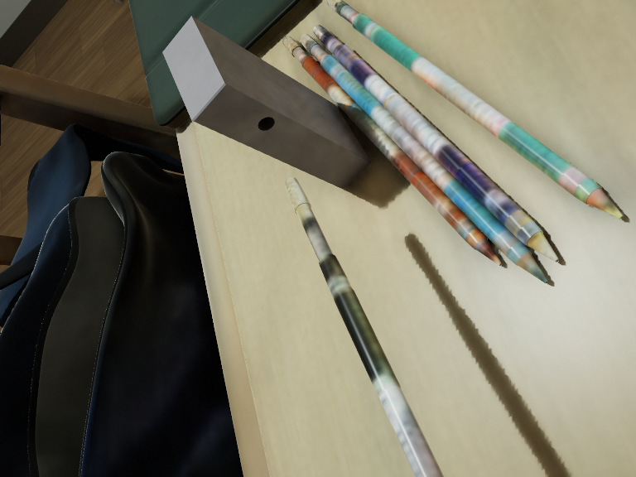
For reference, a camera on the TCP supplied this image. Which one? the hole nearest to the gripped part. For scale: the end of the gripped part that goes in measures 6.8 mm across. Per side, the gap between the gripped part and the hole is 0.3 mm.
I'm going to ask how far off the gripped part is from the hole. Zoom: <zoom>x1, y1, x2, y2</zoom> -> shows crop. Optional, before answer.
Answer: <zoom>200, 70, 370, 240</zoom>
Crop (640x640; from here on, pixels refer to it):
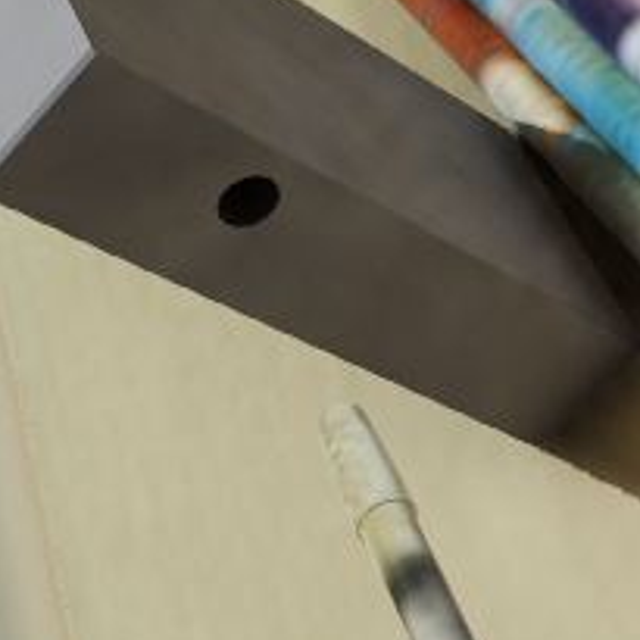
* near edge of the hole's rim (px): [237, 180]
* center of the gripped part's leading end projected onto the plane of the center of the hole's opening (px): [250, 248]
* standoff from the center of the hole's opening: 27.1 mm
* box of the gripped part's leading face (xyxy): [313, 399, 363, 438]
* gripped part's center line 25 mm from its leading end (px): [419, 590]

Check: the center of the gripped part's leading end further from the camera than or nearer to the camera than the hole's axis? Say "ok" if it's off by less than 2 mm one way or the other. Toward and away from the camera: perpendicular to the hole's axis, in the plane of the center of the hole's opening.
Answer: further

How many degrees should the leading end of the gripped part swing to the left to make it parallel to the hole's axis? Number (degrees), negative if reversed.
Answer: +1

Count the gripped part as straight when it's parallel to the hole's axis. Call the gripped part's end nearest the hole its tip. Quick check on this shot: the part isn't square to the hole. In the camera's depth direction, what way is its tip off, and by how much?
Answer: Away from the camera, 3°
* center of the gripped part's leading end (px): [338, 418]
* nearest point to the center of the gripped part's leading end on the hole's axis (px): [338, 373]
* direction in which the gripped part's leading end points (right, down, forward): [-0.35, -0.74, 0.57]
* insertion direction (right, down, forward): [-0.39, -0.76, 0.52]
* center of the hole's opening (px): [248, 201]
